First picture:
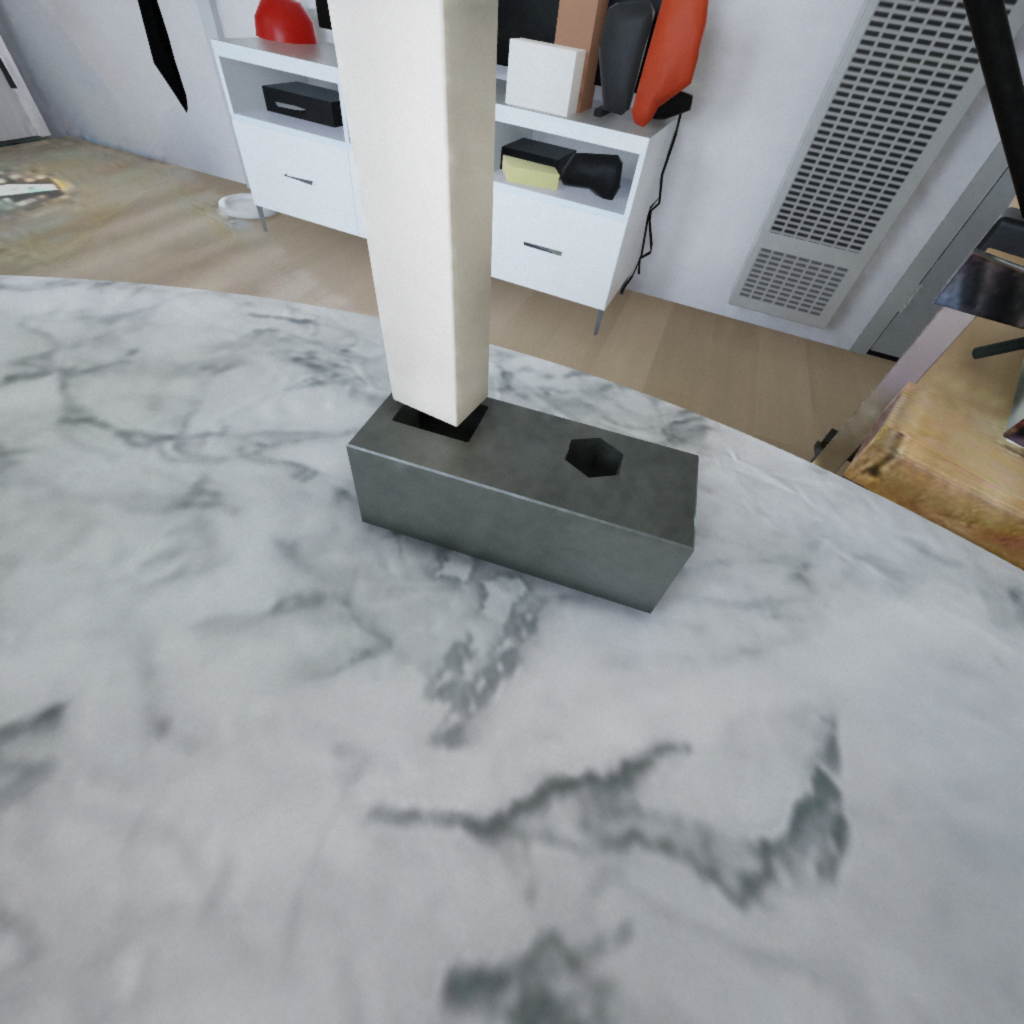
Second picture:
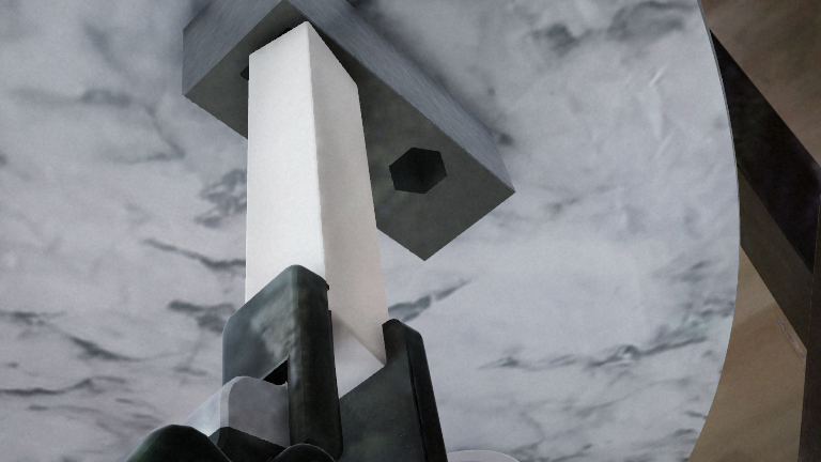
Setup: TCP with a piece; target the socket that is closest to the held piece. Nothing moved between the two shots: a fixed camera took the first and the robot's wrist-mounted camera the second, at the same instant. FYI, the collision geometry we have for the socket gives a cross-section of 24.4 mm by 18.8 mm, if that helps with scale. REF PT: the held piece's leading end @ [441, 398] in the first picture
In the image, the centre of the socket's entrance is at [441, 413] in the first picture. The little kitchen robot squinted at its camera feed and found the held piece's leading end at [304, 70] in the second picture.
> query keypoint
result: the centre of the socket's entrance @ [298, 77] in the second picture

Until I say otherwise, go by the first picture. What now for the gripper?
Swing the piece's back end 3° right, pivoting on its leading end. Twist it 12° counterclockwise, as seen from its back end. Shift the piece 0.004 m to the near side. Then guide it straight in.

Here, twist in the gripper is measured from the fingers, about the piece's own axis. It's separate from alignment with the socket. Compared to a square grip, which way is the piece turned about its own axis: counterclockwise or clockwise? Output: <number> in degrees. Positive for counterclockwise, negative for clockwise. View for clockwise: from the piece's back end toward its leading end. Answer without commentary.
-14
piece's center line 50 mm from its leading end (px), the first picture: [428, 216]
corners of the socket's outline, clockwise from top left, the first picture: [417, 386], [489, 406], [468, 442], [391, 420]
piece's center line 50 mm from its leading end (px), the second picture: [312, 198]
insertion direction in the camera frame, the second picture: [-0.18, -0.68, 0.72]
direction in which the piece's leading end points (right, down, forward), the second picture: [-0.12, -0.68, 0.72]
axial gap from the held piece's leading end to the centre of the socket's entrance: 0.003 m
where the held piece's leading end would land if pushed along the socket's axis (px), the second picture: [303, 65]
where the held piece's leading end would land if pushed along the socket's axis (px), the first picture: [441, 405]

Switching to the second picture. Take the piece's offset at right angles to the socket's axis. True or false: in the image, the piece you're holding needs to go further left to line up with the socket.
True

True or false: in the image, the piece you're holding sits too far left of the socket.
False

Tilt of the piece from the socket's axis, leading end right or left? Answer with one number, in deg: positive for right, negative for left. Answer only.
3

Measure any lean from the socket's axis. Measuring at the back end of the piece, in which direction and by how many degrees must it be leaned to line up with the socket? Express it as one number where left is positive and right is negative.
-3°
